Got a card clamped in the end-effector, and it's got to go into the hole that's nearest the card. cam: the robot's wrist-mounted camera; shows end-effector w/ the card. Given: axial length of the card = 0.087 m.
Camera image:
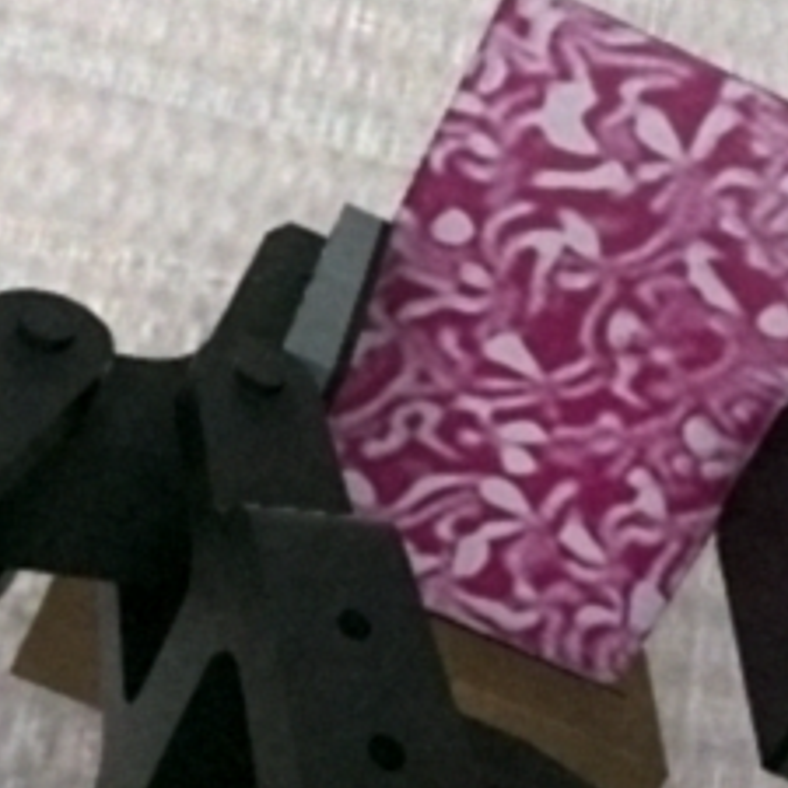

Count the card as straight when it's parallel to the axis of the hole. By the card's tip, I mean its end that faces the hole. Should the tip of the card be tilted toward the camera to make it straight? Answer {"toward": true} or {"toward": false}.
{"toward": true}
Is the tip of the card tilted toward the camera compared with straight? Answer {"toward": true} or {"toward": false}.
{"toward": false}
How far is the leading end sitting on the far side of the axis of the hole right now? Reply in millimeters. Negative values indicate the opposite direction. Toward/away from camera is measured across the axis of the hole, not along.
-2.7
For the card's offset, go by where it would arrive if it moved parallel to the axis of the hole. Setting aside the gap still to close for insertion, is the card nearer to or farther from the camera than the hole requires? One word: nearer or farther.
nearer
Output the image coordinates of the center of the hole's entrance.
(399, 597)
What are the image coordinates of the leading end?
(428, 610)
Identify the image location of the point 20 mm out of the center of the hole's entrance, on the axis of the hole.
(461, 480)
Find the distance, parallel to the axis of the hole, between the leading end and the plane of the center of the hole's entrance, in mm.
2.5 mm
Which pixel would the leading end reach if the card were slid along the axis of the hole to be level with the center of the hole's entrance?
(420, 625)
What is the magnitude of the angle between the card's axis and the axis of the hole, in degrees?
5
